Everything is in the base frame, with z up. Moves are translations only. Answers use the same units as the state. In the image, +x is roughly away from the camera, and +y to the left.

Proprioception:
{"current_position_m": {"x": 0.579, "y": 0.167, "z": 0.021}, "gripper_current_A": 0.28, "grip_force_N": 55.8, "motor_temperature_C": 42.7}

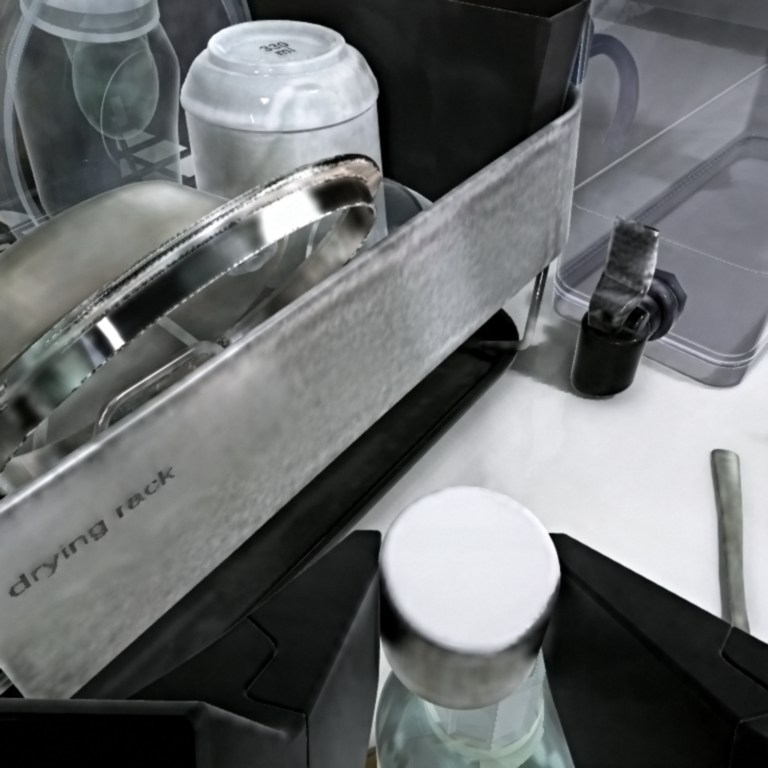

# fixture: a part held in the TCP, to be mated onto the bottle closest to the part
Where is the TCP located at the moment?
{"x": 0.579, "y": 0.167, "z": 0.021}
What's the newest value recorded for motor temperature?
42.7 C
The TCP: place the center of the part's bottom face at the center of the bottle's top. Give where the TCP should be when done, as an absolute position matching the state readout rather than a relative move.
{"x": 0.579, "y": 0.162, "z": 0.017}
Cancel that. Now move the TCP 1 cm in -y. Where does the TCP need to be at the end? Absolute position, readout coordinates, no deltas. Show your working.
Now at {"x": 0.579, "y": 0.167, "z": 0.021}
Move by {"x": 0.000, "y": -0.010, "z": 0.000}
x: 0.579 + 0.000 = 0.579
y: 0.167 - 0.010 = 0.157
z: 0.021 + 0.000 = 0.021
Answer: {"x": 0.579, "y": 0.157, "z": 0.021}
